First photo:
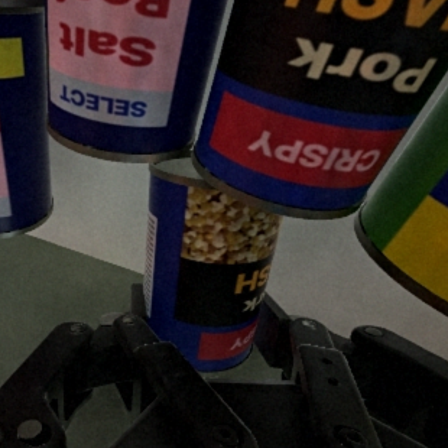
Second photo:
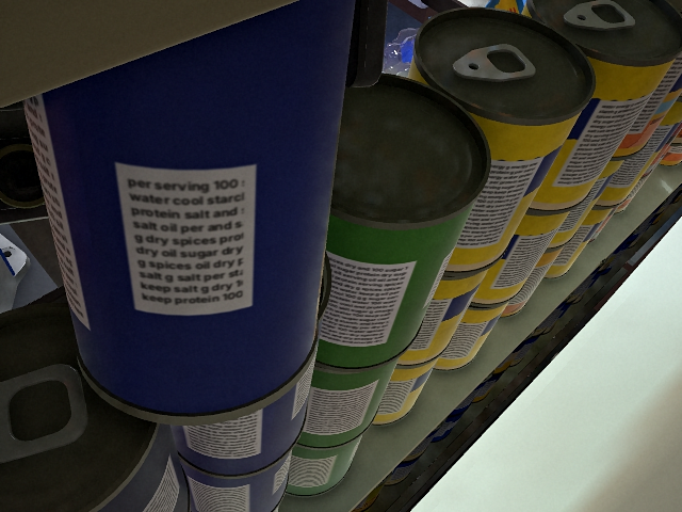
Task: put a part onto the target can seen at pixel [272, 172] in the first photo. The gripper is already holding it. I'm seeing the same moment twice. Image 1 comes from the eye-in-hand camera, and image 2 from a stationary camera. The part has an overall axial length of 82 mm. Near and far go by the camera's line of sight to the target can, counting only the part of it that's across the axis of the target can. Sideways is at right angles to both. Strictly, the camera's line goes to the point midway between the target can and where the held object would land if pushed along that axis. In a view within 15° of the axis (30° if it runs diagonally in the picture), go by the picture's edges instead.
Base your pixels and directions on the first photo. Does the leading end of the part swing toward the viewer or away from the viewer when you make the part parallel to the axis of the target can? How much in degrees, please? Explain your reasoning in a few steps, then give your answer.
Leading end at [219, 163]
50 mm back along its center line: [202, 277]
If it were straight, that would be at [189, 262]
The difference has a component of 13.1 px toward the viewer
At about 1.43 px/mm, that's 13.1 / 1.43 = 9.2 mm
Its tail end leans asin(9.2 / 50) = 11° that way, so its leading end points away from the viewer
Final answer: Toward, 11°
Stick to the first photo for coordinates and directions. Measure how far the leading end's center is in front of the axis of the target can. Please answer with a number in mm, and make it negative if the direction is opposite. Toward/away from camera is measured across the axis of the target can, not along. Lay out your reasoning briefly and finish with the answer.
The first photo: leading end at [219, 163], target can at [272, 172]
The second photo: leading end at [201, 327], target can at [230, 271]
Let g be the gap along the axis, d the offset away from the first photo's camera, and s the offset to the right in the first photo
s ≈ -17.7 mm
In the first photo it looks 2.1 mm out along the axis: 0.92 g - 0.38 d - 0.03 s = 2.1
In the second photo it looks -6.6 mm across the axis (right is positive): 0.62 d + 0.79 s = -6.6
Solving: g = 6.6 mm, d = 11.9 mm
Final answer: -11.9
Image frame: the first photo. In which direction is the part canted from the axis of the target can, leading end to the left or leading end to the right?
Left
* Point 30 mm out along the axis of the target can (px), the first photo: [242, 244]
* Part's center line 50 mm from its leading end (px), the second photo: [193, 126]
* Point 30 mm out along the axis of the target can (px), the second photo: [228, 191]
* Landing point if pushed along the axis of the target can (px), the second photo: [203, 341]
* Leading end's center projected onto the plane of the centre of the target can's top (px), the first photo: [224, 146]
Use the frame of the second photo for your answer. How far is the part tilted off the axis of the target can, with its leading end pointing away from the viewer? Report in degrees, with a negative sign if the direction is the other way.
-14
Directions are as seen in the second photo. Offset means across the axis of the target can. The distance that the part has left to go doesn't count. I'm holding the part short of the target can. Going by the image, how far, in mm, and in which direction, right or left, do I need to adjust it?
7.4 mm, right
